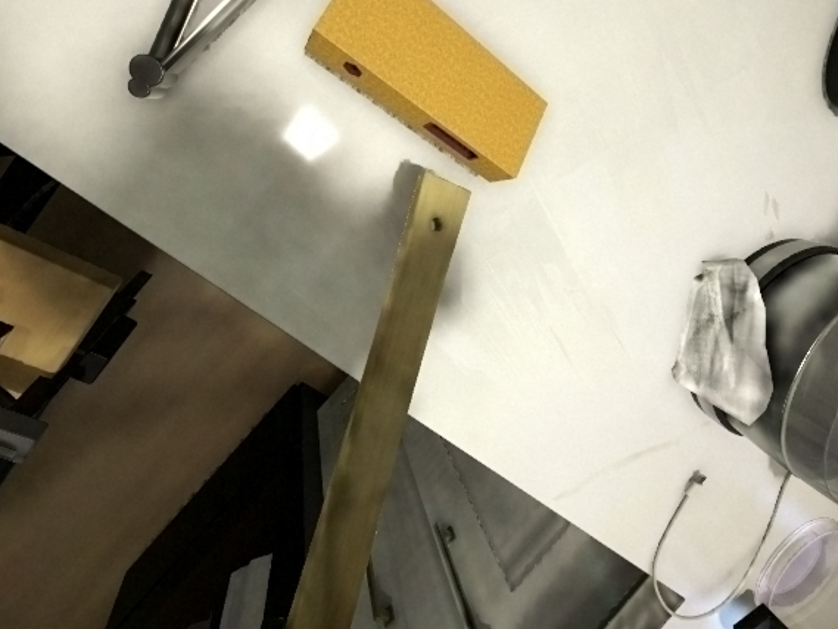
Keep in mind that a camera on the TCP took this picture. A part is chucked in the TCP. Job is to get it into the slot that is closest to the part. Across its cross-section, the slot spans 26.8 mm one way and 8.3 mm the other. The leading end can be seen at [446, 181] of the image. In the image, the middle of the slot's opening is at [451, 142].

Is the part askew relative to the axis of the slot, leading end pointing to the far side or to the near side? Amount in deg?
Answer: 1° to the far side
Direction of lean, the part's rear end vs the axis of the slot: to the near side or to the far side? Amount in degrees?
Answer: 1° to the near side
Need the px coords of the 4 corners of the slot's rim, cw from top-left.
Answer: [424, 127], [433, 123], [478, 156], [468, 159]
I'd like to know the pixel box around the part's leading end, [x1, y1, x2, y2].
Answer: [419, 168, 473, 193]
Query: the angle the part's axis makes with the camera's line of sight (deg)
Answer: 69
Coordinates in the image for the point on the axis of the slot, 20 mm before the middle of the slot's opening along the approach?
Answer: [433, 179]
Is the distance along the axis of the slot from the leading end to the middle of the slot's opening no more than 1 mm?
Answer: no
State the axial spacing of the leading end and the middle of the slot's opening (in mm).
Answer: 18.7
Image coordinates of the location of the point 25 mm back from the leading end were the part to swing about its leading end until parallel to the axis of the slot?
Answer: [422, 232]
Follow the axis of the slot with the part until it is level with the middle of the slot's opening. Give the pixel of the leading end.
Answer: [463, 145]
